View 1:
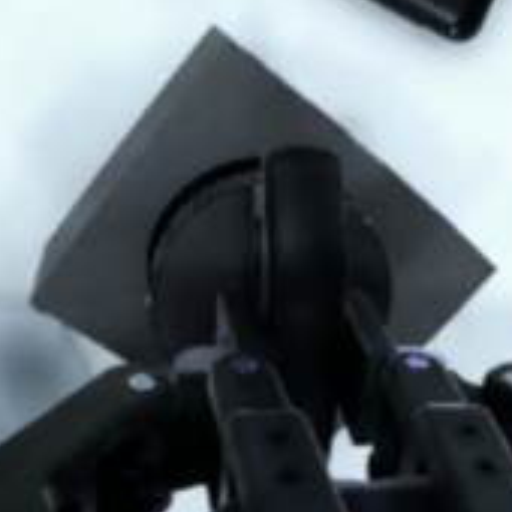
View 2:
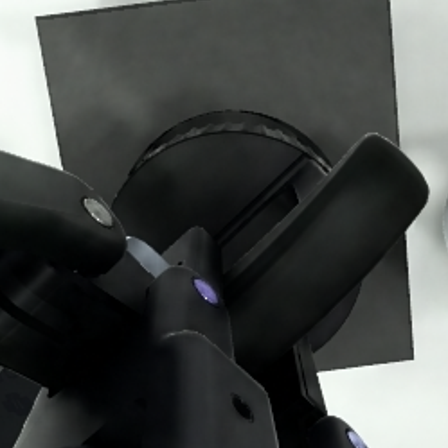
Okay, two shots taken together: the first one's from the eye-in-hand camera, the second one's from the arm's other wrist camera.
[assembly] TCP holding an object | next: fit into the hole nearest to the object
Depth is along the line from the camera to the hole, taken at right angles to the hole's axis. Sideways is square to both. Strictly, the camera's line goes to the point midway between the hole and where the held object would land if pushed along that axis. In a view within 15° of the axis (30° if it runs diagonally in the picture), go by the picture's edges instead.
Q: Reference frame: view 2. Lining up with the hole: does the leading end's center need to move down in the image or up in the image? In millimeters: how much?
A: Up, 0.8 mm
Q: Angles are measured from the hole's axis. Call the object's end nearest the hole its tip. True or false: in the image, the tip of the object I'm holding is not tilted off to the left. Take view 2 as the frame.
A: True
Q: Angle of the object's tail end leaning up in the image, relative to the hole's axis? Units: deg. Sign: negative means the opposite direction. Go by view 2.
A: -7
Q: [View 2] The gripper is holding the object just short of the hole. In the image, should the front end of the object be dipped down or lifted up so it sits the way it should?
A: down
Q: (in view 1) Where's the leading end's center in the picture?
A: (263, 279)
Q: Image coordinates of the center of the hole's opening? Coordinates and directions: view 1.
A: (259, 266)
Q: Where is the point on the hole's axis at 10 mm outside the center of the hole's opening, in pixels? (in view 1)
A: (264, 280)
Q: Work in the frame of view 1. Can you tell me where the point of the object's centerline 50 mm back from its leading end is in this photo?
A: (291, 344)
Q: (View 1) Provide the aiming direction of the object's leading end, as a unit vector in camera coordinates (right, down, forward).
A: [-0.01, -0.31, 0.95]
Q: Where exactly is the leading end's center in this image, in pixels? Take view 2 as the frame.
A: (234, 236)
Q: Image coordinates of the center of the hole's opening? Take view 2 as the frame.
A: (233, 227)
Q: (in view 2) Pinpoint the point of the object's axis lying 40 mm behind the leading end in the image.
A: (228, 291)
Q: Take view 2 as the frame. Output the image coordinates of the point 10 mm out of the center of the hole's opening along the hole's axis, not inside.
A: (234, 234)
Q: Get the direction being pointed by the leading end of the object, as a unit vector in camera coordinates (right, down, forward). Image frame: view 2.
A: [0.05, -0.30, 0.95]
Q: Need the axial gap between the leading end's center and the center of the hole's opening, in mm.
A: 10.5 mm
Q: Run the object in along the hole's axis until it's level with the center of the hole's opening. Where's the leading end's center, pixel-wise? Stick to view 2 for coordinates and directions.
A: (232, 230)
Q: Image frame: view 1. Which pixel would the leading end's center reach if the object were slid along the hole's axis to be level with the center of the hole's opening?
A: (258, 264)
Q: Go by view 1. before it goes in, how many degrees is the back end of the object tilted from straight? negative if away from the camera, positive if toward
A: +8°
